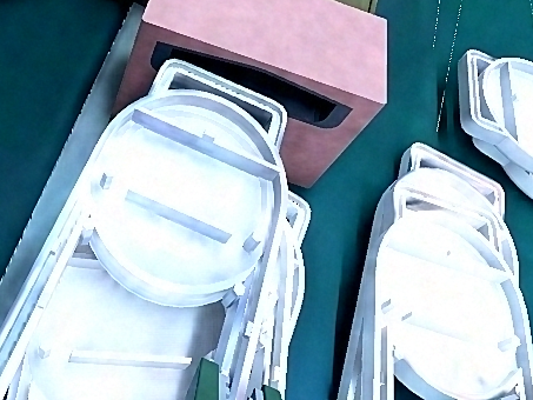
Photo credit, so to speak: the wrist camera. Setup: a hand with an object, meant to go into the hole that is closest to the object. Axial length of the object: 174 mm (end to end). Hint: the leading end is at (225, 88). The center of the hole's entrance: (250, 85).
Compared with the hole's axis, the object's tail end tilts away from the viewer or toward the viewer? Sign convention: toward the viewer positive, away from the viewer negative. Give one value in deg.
1
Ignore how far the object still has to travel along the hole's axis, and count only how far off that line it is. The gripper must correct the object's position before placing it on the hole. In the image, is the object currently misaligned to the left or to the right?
To the left
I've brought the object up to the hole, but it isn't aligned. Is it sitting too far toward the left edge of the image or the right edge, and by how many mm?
The left edge, 9.1 mm
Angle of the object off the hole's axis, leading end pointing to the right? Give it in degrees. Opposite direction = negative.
6
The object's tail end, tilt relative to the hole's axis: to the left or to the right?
Left
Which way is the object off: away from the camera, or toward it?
toward
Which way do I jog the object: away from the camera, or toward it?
away
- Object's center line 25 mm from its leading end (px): (203, 146)
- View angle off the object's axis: 54°
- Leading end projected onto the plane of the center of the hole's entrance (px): (228, 75)
